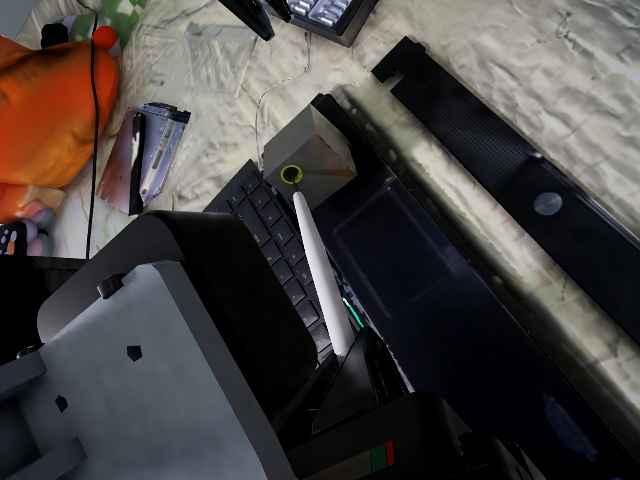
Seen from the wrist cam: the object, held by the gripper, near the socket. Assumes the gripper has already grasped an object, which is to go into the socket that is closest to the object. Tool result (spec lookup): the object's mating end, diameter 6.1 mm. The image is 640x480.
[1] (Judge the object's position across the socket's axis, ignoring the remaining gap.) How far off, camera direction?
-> 1.7 mm too close to the camera.
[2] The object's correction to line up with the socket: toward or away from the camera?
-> Away
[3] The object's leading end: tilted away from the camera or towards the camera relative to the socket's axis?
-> Towards
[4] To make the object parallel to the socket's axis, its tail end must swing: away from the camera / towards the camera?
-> Towards
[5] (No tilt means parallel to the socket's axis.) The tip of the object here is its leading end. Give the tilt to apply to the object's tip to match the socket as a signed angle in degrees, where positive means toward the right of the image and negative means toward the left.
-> +8°
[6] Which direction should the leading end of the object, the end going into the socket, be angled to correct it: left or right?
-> right
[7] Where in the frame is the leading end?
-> [291, 173]
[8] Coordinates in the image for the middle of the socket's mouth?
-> [291, 174]
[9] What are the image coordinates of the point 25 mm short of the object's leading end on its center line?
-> [299, 201]
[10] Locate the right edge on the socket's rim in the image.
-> [300, 173]
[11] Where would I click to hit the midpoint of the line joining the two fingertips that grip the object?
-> [359, 344]
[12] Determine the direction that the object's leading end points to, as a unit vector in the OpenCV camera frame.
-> [-0.25, -0.76, 0.59]
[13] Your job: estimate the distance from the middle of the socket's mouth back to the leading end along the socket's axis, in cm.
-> 0.16
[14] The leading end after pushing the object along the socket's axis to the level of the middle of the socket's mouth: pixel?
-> [291, 172]
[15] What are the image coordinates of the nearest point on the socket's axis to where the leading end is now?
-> [291, 175]
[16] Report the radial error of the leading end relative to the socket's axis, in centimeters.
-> 0.17
